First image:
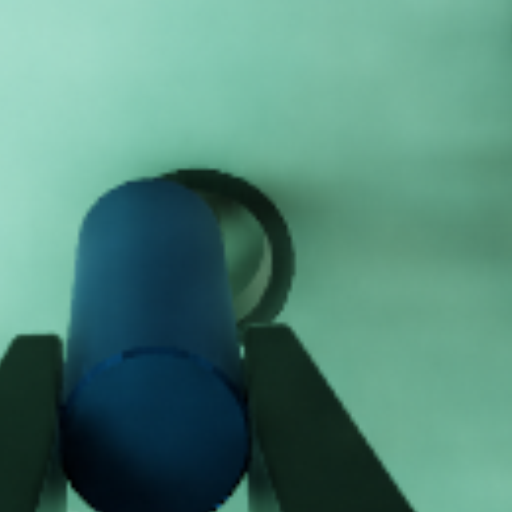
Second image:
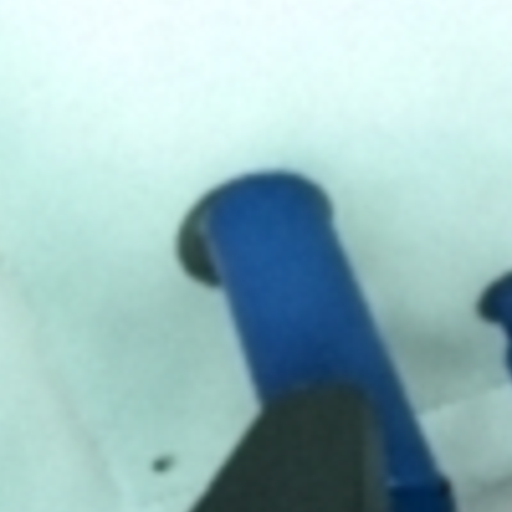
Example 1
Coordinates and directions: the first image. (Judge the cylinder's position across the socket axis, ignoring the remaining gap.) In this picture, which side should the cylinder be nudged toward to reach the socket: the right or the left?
It should be nudged toward the right.

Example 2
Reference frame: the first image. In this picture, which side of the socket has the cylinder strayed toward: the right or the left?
It has strayed toward the left.

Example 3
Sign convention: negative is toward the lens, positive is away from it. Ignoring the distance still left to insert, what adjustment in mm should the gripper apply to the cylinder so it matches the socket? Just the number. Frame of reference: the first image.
3.7
